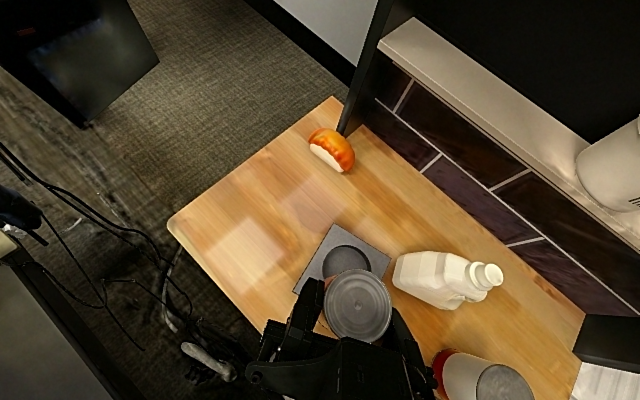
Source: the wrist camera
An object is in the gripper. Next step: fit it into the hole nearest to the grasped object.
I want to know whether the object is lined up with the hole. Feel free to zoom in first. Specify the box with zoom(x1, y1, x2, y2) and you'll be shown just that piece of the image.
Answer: zoom(220, 190, 420, 390)
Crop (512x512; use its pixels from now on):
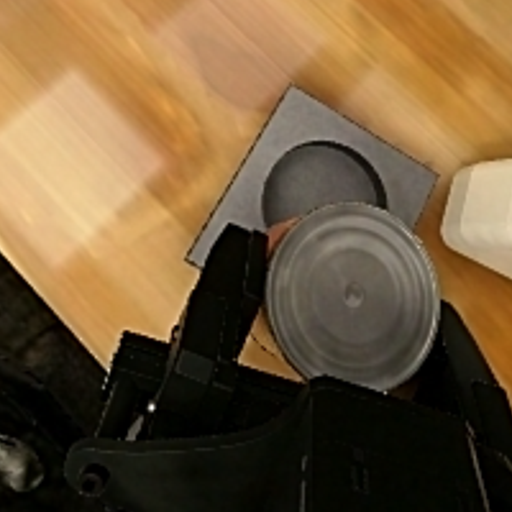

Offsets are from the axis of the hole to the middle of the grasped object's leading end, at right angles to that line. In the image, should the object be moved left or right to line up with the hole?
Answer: Right

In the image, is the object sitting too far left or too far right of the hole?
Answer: Left

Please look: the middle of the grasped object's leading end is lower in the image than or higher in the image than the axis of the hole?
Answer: Lower

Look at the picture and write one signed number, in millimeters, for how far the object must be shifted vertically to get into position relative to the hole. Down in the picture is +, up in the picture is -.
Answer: -27.9 mm

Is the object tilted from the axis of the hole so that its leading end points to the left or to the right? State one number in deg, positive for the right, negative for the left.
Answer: 0

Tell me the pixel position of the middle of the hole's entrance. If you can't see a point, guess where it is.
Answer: (325, 204)

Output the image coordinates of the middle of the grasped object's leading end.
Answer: (301, 288)

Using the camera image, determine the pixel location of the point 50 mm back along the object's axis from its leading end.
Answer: (342, 293)

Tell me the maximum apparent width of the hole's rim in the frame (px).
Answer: 135 px

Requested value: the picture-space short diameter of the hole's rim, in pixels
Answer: 125 px

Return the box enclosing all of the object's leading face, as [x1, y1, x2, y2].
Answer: [236, 219, 365, 362]

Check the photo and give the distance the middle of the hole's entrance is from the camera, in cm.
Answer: 24.1 cm

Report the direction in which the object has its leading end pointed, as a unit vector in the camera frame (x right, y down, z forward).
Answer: [-0.15, 0.36, 0.92]

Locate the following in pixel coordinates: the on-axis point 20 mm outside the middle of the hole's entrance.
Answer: (339, 199)

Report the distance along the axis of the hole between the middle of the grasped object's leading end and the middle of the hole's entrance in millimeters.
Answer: Can't tell exactly from nearly end-on: about 0 to 23 mm. A look from the side would help.

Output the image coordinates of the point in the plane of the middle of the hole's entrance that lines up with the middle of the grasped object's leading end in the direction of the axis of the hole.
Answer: (294, 287)
